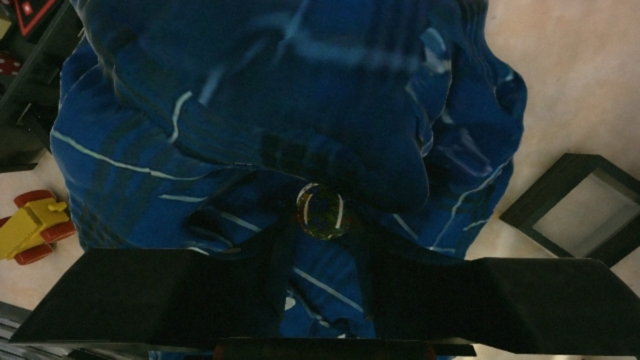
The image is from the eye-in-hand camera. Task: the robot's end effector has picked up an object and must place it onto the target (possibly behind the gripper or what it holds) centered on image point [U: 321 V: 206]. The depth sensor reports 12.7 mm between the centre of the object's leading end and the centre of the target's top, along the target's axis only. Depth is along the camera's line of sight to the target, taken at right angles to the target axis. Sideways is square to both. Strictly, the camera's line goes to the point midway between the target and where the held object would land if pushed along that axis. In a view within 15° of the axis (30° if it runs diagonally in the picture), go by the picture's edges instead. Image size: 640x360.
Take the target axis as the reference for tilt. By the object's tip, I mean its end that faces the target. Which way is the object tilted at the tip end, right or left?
Left
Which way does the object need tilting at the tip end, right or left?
Right
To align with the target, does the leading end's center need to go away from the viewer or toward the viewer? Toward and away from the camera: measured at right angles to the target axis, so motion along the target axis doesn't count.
away
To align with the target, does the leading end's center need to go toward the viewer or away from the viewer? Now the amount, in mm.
1.8 mm away
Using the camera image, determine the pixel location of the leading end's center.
[325, 211]
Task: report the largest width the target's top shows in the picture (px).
51
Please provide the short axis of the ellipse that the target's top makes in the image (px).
48
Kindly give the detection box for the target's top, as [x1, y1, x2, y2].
[296, 181, 347, 230]
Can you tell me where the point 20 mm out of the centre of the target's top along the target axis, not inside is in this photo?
[317, 215]
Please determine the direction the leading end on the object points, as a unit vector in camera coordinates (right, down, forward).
[0.02, -0.20, 0.98]
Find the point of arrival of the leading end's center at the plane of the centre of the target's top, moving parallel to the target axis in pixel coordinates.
[327, 206]
